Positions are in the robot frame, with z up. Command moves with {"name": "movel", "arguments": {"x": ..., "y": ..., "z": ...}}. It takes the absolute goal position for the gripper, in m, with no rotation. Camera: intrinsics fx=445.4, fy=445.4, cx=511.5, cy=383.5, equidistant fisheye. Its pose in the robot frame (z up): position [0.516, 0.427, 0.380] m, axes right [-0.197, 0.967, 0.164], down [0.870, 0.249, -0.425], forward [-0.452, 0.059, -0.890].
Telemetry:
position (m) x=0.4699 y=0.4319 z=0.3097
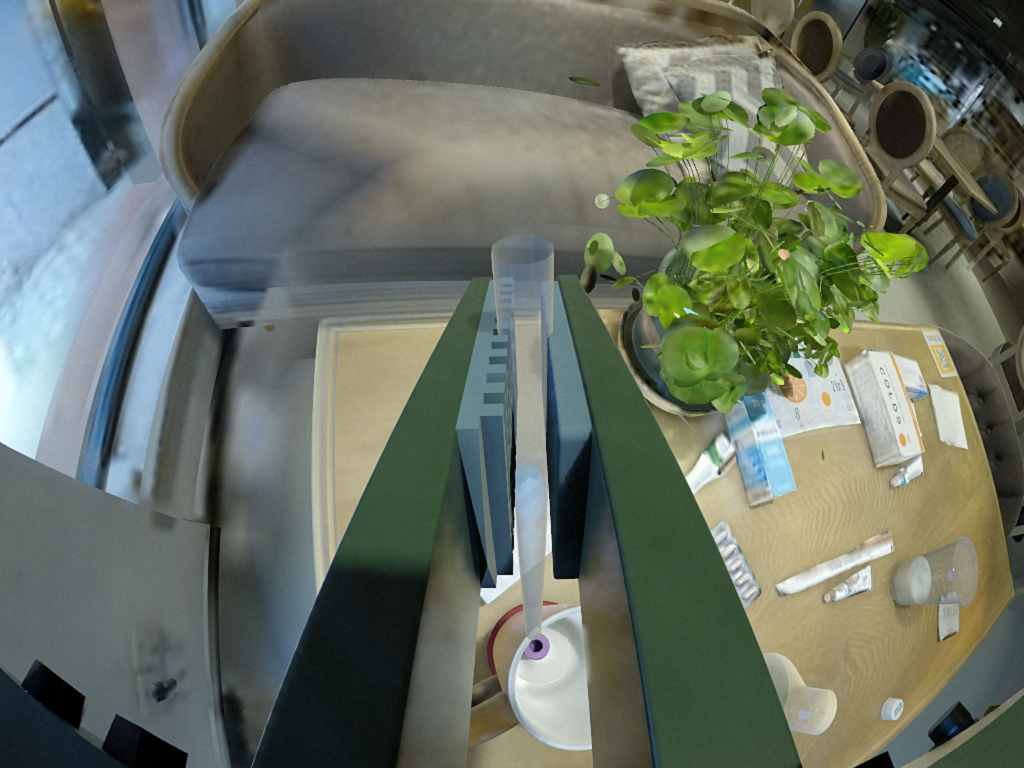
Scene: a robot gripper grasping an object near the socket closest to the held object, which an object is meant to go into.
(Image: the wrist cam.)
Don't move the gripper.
{"name": "movel", "arguments": {"x": 0.4699, "y": 0.4319, "z": 0.3097}}
